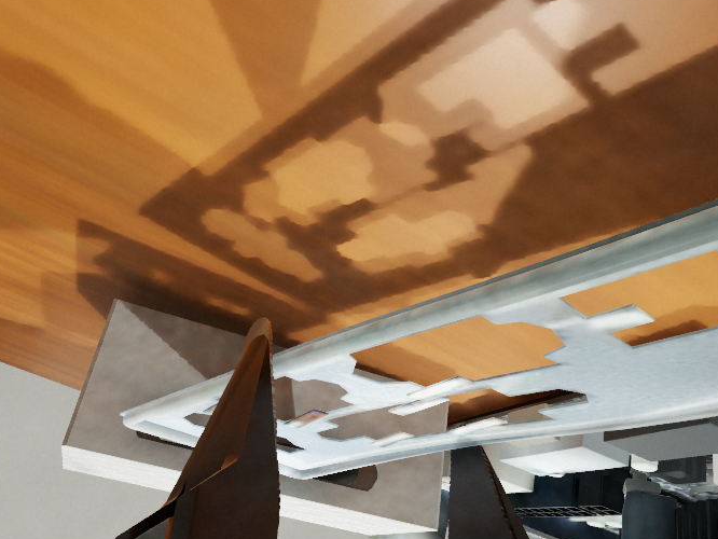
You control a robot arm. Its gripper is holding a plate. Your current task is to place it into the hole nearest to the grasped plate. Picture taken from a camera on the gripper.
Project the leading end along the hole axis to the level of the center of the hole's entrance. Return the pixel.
[210, 455]

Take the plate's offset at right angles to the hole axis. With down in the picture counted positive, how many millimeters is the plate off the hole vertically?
0.9 mm

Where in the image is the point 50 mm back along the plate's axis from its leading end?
[354, 418]

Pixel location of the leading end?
[217, 450]

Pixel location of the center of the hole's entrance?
[263, 454]

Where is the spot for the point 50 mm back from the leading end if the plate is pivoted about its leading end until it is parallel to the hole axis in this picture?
[276, 409]

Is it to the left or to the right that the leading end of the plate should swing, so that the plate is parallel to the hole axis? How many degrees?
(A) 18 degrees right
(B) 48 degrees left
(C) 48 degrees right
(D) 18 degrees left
A

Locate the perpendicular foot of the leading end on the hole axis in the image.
[272, 449]

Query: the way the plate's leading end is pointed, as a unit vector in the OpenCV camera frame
[-0.63, 0.31, 0.71]

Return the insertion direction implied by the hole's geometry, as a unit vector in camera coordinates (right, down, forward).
[-0.36, 0.37, 0.85]
